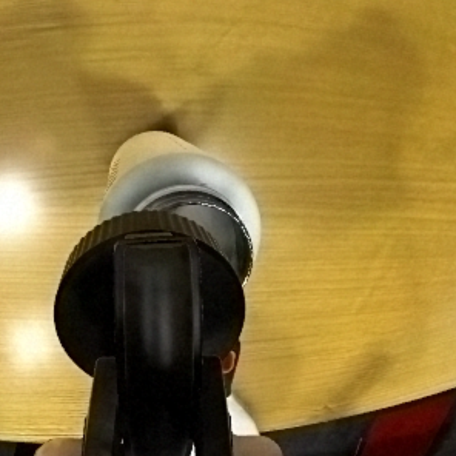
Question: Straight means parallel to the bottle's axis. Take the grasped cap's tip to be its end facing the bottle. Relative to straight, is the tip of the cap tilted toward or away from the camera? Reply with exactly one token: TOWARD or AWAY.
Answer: TOWARD
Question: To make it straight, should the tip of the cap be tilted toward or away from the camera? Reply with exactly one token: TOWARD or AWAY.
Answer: AWAY
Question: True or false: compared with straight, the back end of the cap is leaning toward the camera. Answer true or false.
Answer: false
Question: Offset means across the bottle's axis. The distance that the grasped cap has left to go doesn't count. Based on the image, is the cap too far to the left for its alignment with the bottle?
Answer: Yes
